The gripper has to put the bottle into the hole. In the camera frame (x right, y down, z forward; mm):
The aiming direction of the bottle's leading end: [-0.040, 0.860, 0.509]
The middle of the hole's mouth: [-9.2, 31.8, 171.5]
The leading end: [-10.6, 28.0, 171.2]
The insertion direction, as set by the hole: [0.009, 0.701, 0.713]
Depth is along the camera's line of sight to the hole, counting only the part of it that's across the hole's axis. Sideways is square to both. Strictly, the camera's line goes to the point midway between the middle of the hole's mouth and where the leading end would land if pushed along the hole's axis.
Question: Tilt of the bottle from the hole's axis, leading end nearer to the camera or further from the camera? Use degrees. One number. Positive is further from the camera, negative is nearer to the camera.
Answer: -14.5
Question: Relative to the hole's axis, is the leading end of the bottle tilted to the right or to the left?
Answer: left
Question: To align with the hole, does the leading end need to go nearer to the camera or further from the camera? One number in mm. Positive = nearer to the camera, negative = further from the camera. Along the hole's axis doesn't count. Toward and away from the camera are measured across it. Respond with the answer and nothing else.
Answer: 2.6
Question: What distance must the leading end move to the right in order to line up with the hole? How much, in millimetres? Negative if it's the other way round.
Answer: 1.1
